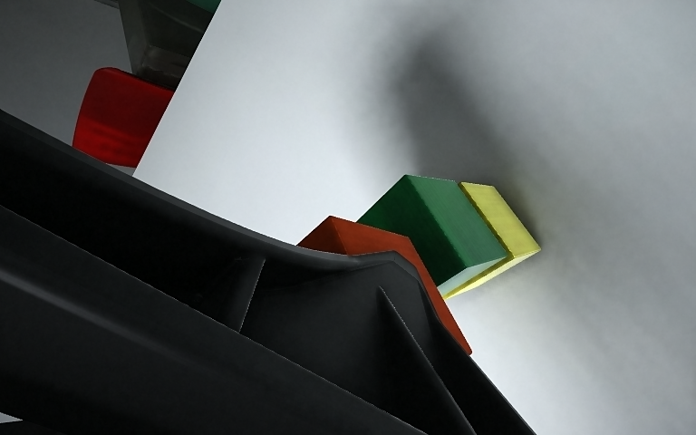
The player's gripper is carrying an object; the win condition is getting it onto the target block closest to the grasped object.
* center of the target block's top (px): [395, 248]
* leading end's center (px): [390, 319]
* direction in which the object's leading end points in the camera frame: [0.63, 0.18, 0.76]
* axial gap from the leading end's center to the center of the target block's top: 1.79 cm
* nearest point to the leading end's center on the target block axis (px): [371, 251]
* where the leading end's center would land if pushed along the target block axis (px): [413, 309]

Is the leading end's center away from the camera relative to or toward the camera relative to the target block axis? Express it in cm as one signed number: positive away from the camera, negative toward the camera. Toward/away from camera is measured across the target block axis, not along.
-0.04

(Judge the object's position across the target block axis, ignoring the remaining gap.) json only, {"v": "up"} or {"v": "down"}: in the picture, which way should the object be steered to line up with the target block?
{"v": "up"}

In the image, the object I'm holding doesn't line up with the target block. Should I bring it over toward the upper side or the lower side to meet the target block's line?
upper

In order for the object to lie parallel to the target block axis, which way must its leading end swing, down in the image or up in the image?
up

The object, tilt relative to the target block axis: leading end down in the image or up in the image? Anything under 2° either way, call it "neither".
down

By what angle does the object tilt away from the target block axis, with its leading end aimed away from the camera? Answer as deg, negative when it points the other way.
7

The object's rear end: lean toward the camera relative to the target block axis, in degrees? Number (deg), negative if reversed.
7
